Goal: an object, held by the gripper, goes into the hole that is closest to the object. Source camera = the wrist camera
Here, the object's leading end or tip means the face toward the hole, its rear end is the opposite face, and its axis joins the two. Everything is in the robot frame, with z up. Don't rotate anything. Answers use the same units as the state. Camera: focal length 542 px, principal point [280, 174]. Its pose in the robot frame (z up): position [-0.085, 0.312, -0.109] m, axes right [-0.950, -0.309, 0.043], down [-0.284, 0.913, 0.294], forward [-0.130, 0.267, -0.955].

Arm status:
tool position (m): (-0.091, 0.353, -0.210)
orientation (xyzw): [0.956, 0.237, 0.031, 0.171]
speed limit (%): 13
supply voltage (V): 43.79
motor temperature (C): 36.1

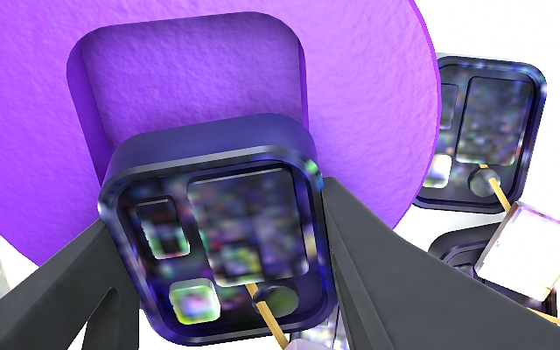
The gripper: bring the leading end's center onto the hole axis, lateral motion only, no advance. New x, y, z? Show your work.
Now at (-0.091, 0.353, -0.210)
Move by (0.009, -0.013, 0.005)
x: -0.091 + 0.009 = -0.082
y: 0.353 - 0.013 = 0.340
z: -0.210 + 0.005 = -0.205
=> (-0.082, 0.340, -0.205)
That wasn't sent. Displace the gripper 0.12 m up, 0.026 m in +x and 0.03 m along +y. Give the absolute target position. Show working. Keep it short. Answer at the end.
Now at (-0.091, 0.353, -0.210)
Move by (0.026, 0.030, 0.120)
x: -0.091 + 0.026 = -0.065
y: 0.353 + 0.030 = 0.383
z: -0.210 + 0.120 = -0.090
=> (-0.065, 0.383, -0.090)
